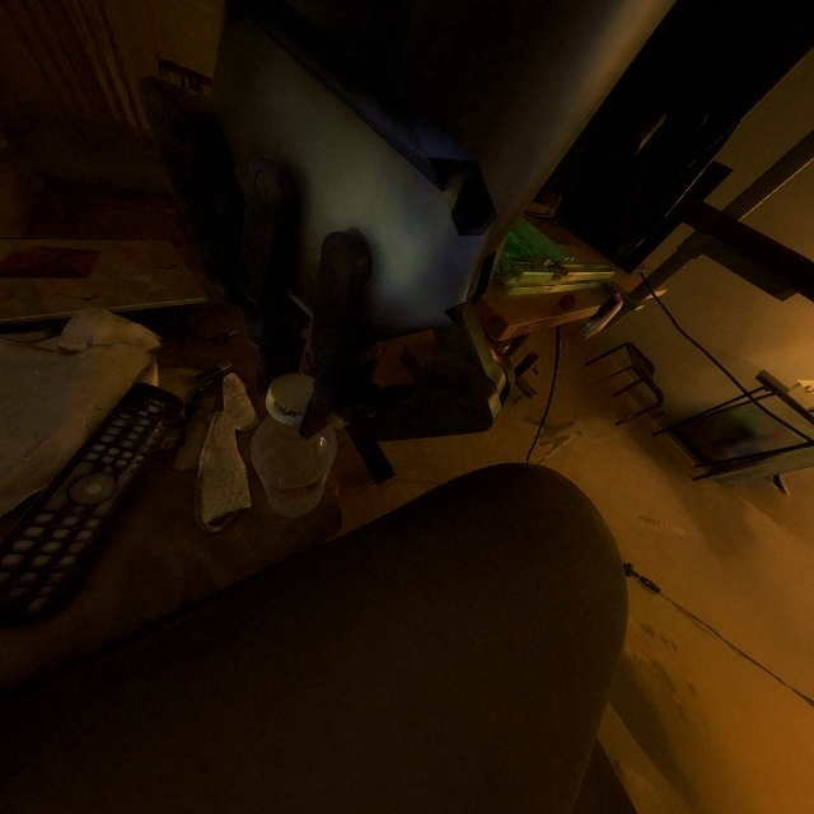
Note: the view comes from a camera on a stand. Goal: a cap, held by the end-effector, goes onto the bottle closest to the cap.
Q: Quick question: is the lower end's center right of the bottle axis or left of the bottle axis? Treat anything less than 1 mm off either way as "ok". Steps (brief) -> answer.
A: Lower end at (295, 403), bottle at (296, 417)
Gap along the axis ≈ 34.3 mm
Pushed straight on, it lands at (295, 432)
Its miss has a component of 0.7 px left
Scale that way ≈ 1.62 px/mm
Offset = 0.7 / 1.62 = 0.4 mm
Answer: ok

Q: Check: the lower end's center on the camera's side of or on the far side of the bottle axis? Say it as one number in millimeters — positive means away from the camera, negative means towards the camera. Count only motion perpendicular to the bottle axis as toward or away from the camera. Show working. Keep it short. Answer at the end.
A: Lower end at (295, 403), bottle at (296, 417)
Gap along the axis ≈ 34.3 mm
Pushed straight on, it lands at (295, 432)
Its miss has a component of 14.4 px towards the camera
Scale that way ≈ 1.29 px/mm
Offset = 14.4 / 1.29 = 11.2 mm
Answer: -11.2

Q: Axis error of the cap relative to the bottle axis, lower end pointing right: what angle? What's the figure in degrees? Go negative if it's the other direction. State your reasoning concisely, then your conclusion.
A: Lower end at (295, 403)
10 mm back along its center line: (299, 393)
If it were straight, that would be at (295, 393)
The difference has a component of 3.8 px right
At about 2.06 px/mm, that's 3.8 / 2.06 = 1.8 mm
Its back end leans asin(1.8 / 10) = 10° that way, so its lower end points left
Answer: -10
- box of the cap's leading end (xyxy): [265, 383, 322, 426]
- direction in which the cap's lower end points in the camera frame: [-0.51, 0.54, 0.67]
